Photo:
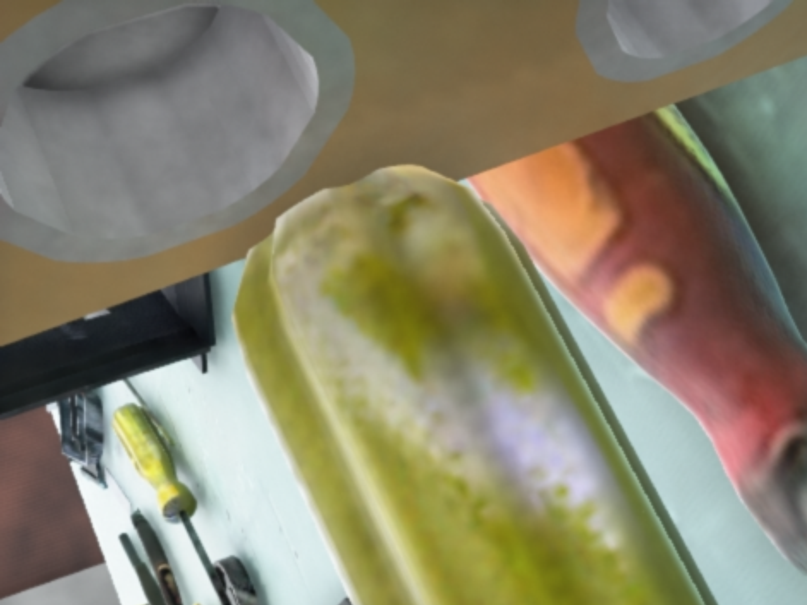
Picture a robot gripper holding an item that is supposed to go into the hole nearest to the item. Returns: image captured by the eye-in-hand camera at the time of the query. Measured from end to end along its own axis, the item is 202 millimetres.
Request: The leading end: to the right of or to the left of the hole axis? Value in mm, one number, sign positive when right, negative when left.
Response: 7.8
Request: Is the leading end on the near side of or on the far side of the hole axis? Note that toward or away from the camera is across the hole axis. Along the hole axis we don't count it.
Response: far side
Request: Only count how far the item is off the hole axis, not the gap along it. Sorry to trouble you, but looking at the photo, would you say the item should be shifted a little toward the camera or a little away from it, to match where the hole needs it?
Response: toward
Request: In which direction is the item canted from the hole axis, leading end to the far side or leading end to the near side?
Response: near side
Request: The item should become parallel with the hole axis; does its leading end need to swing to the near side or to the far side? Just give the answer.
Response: far side
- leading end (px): x=342, y=223
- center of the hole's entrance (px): x=164, y=134
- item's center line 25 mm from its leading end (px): x=522, y=580
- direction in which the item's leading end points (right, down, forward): [-0.45, -0.87, 0.23]
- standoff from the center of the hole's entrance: 10.1 mm
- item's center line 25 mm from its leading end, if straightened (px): x=524, y=575
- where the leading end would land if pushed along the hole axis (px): x=282, y=107
